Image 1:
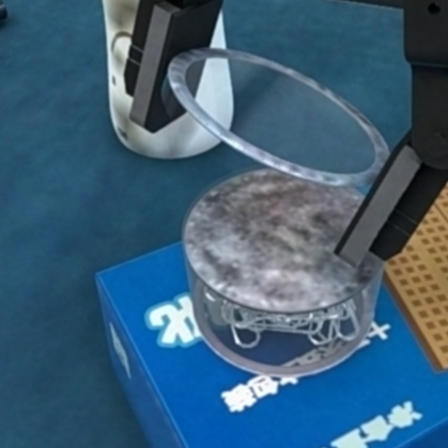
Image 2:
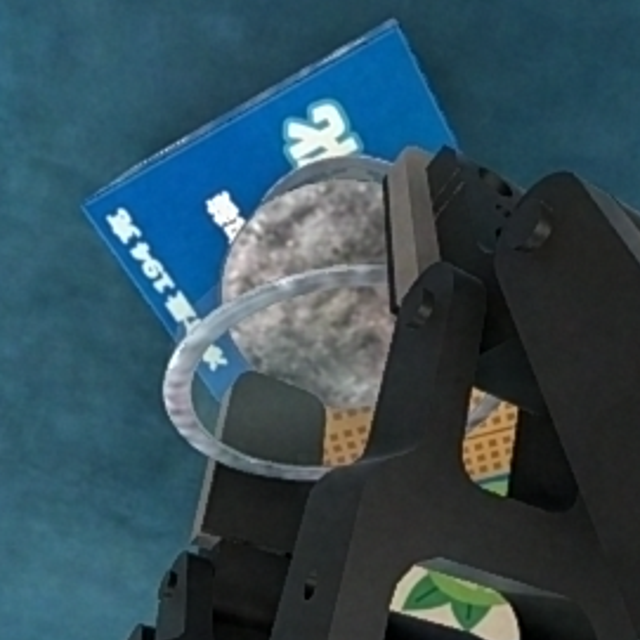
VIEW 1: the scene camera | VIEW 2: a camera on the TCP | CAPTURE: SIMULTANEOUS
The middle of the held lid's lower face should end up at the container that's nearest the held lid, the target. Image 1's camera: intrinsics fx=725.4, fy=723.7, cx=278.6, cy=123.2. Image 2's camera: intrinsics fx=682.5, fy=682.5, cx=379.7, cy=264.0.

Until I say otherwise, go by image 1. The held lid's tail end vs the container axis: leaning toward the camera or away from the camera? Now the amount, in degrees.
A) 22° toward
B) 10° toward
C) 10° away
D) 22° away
C
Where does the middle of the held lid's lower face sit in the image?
(273, 129)
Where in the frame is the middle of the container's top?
(285, 231)
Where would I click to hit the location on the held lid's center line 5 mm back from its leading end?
(281, 113)
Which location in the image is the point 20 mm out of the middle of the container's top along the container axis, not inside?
(287, 177)
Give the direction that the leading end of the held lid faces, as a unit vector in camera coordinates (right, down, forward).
[-0.41, 0.82, 0.40]
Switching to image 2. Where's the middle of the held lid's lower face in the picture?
(344, 364)
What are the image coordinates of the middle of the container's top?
(346, 301)
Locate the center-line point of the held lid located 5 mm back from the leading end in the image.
(347, 387)
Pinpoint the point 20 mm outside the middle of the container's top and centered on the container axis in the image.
(342, 342)
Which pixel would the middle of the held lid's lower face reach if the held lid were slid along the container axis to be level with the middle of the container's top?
(351, 286)
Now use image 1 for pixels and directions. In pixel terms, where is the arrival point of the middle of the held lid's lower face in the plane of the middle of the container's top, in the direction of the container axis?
(272, 229)
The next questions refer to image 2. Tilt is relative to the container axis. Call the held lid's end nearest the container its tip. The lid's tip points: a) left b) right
a
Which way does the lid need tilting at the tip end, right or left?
Right
